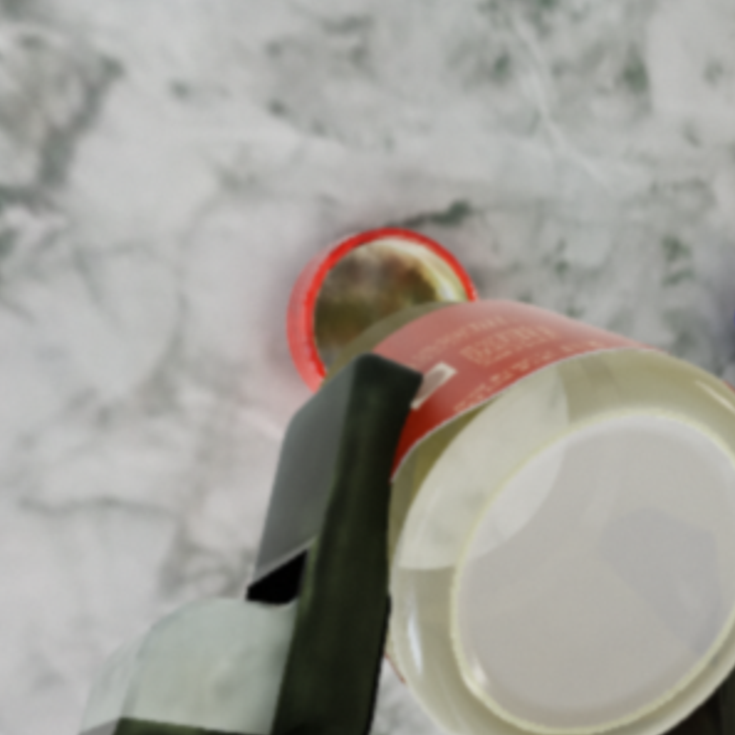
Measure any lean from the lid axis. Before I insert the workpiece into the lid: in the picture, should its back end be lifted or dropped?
Lifted

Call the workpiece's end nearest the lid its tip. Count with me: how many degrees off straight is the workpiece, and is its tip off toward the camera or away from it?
6 degrees, away from the camera.

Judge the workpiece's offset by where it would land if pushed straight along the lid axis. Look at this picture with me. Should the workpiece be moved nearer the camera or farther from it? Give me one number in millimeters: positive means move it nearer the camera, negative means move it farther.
-24.4 mm

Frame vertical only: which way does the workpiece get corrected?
Toward the top
